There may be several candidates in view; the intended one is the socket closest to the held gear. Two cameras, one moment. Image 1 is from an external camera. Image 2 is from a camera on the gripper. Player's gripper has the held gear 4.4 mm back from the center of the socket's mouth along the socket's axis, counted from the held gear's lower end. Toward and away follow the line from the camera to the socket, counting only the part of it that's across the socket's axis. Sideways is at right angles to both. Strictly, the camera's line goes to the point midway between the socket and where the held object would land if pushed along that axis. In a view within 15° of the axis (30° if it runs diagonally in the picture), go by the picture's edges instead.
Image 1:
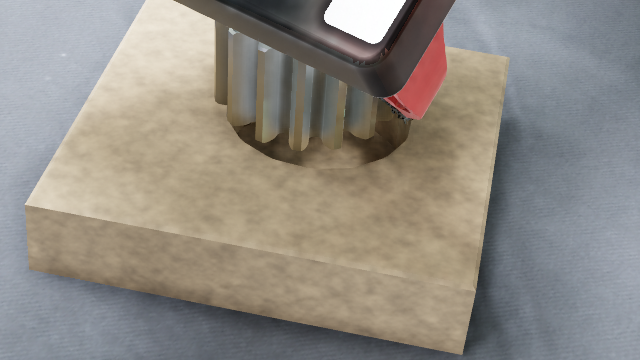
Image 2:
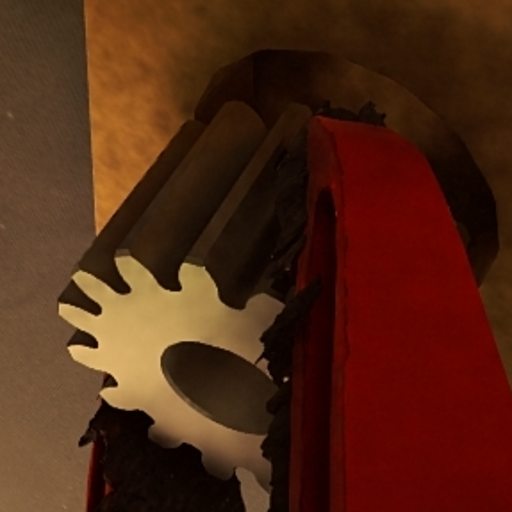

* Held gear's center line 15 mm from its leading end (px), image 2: (264, 319)
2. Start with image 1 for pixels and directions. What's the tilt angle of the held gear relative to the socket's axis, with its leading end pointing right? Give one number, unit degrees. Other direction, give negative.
1.4
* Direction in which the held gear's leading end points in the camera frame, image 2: [0.36, -0.63, 0.69]
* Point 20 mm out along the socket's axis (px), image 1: (326, 37)
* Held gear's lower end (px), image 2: (315, 229)
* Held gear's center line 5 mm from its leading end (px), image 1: (307, 74)
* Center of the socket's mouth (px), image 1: (319, 111)
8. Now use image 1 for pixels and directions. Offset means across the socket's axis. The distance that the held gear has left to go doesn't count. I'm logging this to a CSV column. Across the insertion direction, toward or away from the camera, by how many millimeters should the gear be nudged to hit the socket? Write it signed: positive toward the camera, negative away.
1.1
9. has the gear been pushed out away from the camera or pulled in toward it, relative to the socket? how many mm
pushed out away from the camera, 1.1 mm
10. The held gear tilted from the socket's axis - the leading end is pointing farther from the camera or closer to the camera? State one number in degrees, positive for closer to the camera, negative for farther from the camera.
-4.3
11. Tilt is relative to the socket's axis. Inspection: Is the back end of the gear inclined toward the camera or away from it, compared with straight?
The back end is inclined 4.3° toward the camera.
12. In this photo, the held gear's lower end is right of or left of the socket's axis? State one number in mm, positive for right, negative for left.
-3.3
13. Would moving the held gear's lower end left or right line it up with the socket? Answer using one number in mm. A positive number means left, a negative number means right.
-3.3
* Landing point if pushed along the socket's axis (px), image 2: (331, 207)
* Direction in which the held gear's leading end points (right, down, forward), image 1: [-0.06, 0.74, 0.67]
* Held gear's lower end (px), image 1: (306, 91)
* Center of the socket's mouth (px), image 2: (338, 191)
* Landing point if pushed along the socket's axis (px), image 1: (304, 107)
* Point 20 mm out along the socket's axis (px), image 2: (260, 302)
